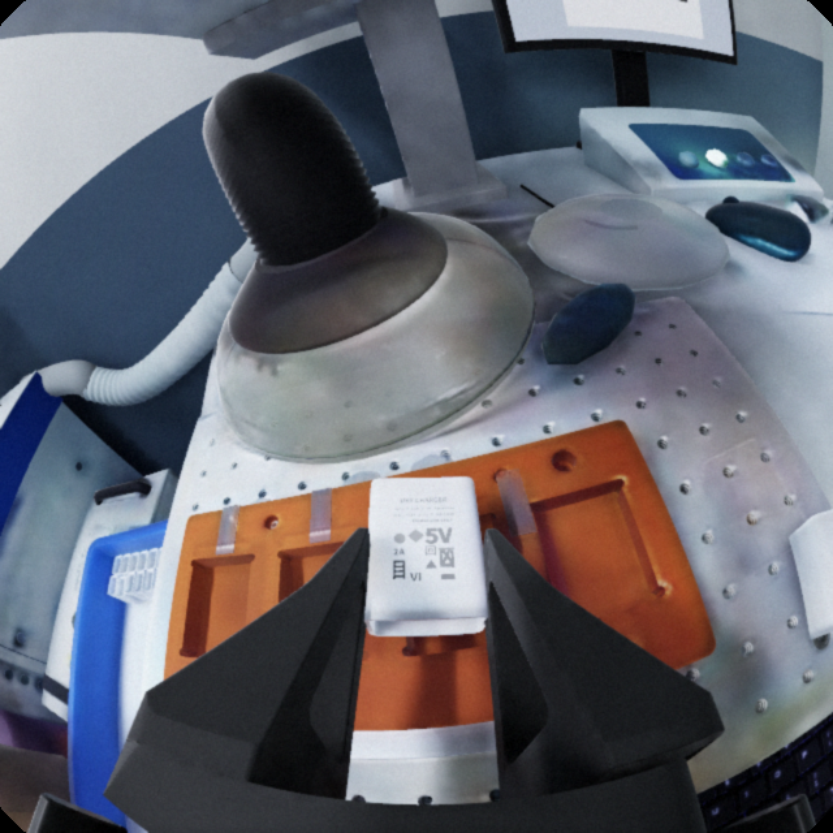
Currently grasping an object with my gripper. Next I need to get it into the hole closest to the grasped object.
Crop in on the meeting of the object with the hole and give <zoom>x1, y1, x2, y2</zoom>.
<zoom>280, 410, 590, 720</zoom>
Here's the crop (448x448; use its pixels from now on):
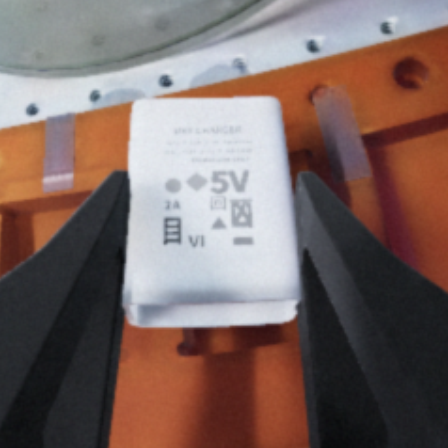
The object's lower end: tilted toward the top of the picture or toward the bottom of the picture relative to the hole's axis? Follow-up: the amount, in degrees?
Down, 2.3 degrees
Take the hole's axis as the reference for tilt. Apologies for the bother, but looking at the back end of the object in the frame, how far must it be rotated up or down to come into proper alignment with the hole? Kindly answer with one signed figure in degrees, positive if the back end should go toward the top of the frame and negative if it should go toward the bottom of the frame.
-2.3°
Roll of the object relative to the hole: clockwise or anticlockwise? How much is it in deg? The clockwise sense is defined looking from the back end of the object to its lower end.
Clockwise, 3.9 degrees
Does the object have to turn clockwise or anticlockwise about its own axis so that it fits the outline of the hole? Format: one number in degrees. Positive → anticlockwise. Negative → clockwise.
3.9
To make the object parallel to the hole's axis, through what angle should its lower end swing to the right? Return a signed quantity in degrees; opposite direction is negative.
14.7
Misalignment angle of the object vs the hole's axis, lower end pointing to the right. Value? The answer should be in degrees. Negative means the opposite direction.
-14.7
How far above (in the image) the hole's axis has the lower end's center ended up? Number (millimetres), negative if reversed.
3.9
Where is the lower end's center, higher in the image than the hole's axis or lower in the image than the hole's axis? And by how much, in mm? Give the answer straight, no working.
Higher, 3.9 mm
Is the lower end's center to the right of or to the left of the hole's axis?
Left
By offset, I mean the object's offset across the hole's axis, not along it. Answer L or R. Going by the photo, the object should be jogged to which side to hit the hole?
R
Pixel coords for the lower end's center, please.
[207, 230]
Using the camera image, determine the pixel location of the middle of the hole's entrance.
[247, 250]
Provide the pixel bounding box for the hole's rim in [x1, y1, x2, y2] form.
[163, 146, 348, 358]
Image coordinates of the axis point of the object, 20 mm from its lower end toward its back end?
[210, 196]
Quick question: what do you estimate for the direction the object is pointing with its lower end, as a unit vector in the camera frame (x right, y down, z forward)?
[0.00, 0.68, 0.74]
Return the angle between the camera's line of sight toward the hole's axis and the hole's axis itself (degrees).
18.4 degrees
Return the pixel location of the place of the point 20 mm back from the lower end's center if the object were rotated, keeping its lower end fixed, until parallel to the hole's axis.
[184, 201]
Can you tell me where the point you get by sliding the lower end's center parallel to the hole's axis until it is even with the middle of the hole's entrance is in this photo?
[214, 238]
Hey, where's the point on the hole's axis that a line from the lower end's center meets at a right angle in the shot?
[243, 243]
